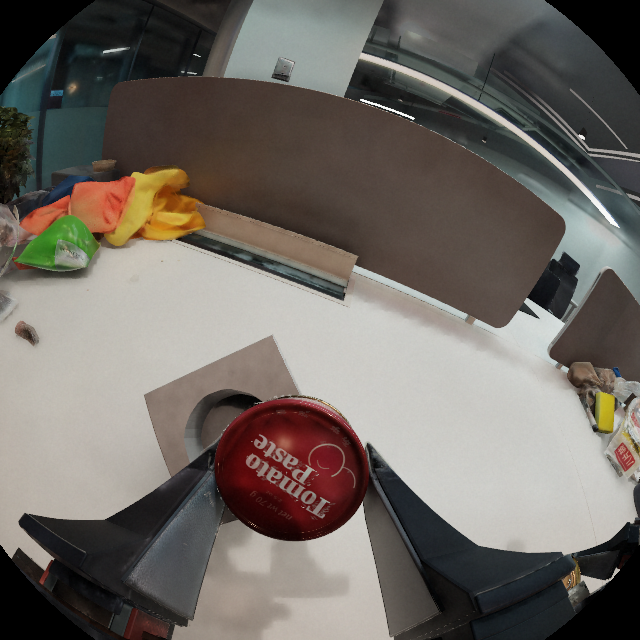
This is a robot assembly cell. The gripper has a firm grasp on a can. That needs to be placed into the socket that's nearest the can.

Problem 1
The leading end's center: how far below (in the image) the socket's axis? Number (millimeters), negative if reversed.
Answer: 2.3
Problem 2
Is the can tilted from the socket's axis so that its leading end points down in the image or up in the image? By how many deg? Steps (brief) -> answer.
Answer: Leading end at [298, 452]
30 mm back along its center line: [291, 470]
If it were straight, that would be at [291, 461]
The difference has a component of 8.8 px down in the image
At about 2.7 px/mm, that's 8.8 / 2.7 = 3.3 mm
Its back end leans asin(3.3 / 30) = 6° that way, so its leading end points up in the image
Final answer: up, 6 degrees
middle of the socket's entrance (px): [231, 441]
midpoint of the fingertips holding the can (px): [295, 452]
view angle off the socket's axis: 19 degrees
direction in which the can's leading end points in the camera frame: [0.00, 0.27, 0.96]
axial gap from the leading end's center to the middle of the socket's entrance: 14.5 mm
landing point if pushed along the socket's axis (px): [300, 449]
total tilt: 6 degrees
